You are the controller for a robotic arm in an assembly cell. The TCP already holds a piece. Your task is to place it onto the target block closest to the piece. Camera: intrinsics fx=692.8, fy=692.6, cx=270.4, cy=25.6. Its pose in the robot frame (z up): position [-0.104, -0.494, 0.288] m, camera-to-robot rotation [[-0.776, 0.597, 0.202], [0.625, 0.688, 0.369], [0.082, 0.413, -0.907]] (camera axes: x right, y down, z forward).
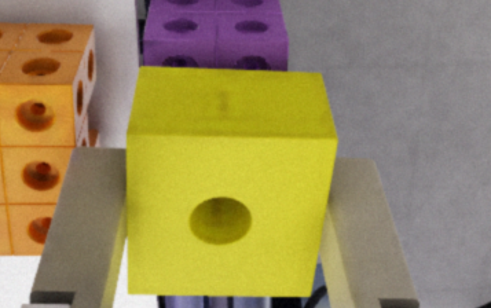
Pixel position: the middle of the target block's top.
[214, 130]
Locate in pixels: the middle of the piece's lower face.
[225, 147]
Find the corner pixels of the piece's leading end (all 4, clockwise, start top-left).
[139, 64], [321, 72], [300, 218], [138, 215]
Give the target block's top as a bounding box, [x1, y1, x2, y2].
[141, 38, 290, 212]
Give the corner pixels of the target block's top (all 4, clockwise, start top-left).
[141, 38], [290, 40], [278, 210], [146, 212]
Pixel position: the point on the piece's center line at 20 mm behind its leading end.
[226, 194]
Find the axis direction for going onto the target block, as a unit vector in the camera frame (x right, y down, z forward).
[-0.08, -0.41, 0.91]
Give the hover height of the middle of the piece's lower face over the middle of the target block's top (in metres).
0.0086
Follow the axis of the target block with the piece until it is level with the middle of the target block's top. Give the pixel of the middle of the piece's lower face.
[225, 130]
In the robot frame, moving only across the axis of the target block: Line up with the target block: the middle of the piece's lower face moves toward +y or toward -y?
-y
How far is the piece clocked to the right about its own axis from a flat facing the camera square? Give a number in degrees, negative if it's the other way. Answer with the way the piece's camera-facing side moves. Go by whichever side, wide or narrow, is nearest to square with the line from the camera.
4
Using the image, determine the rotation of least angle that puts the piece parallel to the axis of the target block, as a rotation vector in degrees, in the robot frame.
[2, -3, 0]
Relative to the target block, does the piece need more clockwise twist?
No.
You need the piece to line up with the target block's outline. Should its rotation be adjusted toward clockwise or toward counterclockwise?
It should be adjusted toward counterclockwise.
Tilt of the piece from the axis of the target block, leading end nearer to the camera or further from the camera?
nearer
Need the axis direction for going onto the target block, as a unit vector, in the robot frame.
[0.00, 0.00, -1.00]
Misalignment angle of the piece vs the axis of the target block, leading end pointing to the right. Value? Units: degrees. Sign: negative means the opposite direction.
1
